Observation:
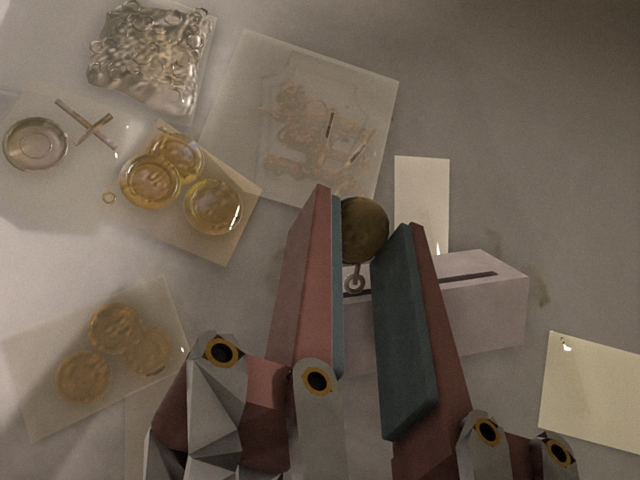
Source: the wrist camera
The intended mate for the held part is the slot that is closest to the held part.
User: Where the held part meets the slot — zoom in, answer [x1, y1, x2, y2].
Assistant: [260, 160, 450, 350]
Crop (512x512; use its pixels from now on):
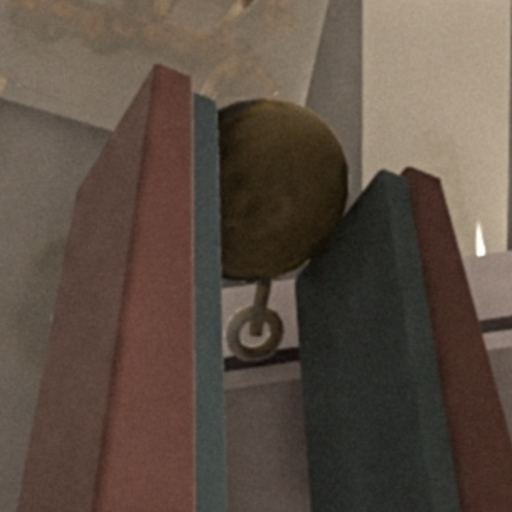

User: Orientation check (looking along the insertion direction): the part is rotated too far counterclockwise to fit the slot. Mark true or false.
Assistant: False

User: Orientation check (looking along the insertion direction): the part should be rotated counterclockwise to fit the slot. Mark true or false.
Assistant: True

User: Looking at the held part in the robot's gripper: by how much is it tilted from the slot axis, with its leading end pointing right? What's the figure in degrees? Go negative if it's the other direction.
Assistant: -1

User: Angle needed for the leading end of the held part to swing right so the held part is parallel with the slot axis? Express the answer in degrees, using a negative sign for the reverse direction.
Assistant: 1

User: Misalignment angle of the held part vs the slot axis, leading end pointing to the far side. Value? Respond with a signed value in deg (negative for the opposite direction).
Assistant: 5

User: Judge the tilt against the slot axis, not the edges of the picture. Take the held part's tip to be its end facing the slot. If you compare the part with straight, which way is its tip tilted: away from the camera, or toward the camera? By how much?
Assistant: Away from the camera, 5 degrees

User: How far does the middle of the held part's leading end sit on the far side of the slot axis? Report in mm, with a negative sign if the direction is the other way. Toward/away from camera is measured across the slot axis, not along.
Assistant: 0

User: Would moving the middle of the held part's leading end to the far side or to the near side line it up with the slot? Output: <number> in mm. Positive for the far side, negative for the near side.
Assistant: 0
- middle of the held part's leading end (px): (253, 359)
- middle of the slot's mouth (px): (259, 359)
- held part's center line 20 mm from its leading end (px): (256, 199)
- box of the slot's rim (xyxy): [162, 340, 354, 379]
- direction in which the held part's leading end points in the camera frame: [0.01, 0.92, 0.40]
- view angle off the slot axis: 66°

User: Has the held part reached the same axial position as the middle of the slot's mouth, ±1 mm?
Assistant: yes
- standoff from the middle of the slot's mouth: 0 mm
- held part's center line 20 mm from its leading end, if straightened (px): (253, 193)
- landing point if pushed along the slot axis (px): (253, 360)
